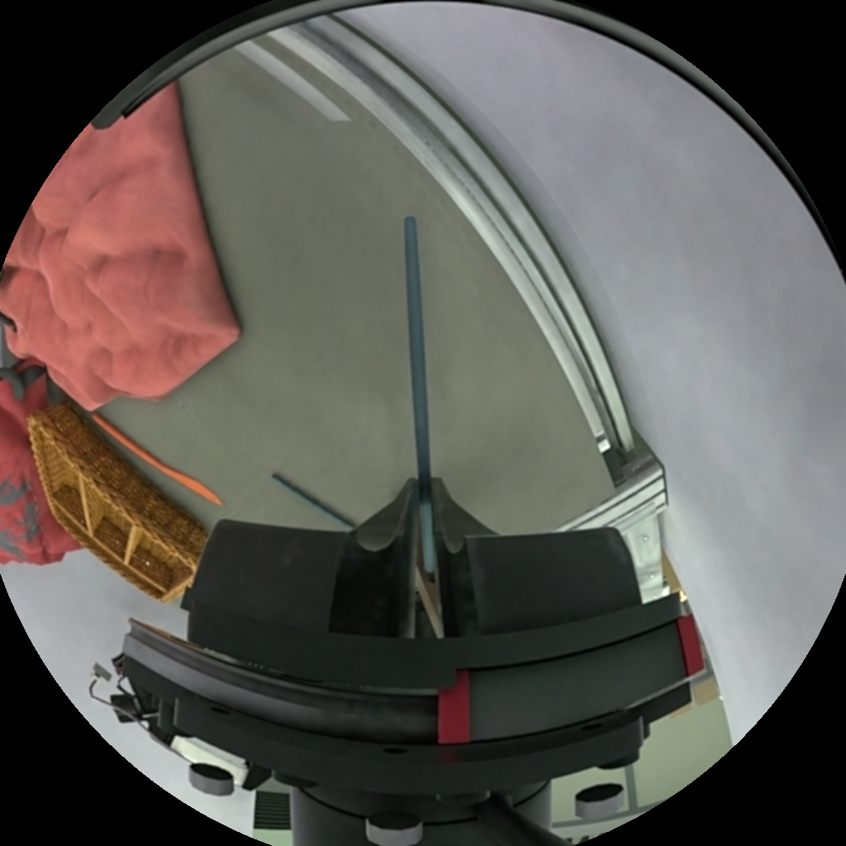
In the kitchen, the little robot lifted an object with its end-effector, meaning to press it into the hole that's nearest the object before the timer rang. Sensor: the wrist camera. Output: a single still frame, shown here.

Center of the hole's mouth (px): (433,578)
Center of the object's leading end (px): (429,568)
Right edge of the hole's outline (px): (439,577)
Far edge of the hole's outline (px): (433,572)
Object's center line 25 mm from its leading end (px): (428,549)
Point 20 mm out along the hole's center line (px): (433,564)
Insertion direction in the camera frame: [0.04, 0.82, 0.57]
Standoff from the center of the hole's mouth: 2.9 mm
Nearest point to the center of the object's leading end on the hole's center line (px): (433,576)
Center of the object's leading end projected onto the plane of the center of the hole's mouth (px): (430,570)
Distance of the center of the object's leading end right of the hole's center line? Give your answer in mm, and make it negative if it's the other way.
-2.2
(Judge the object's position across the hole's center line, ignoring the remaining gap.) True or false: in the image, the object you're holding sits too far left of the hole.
True
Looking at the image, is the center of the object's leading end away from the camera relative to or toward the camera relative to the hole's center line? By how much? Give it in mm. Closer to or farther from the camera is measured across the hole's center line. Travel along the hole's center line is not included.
Away, 6.1 mm
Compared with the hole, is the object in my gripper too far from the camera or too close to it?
It's too far from the camera.
